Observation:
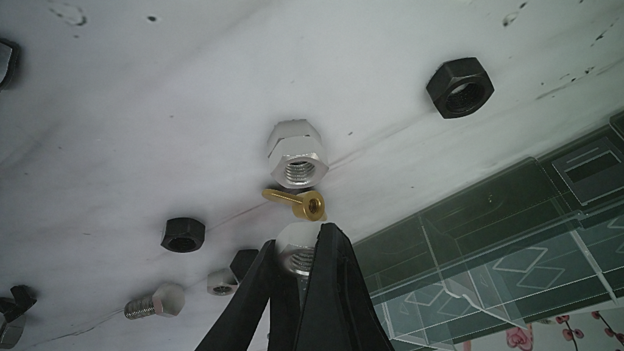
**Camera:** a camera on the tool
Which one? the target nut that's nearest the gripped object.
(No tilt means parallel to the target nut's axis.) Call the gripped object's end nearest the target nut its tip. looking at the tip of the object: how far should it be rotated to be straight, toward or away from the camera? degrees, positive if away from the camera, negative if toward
-7°

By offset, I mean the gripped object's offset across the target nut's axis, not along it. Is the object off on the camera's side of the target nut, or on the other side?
the other side

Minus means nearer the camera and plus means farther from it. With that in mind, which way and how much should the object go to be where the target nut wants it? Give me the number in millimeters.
-6.3 mm

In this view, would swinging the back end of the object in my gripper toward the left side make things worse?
Yes

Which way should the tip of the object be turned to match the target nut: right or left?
Left
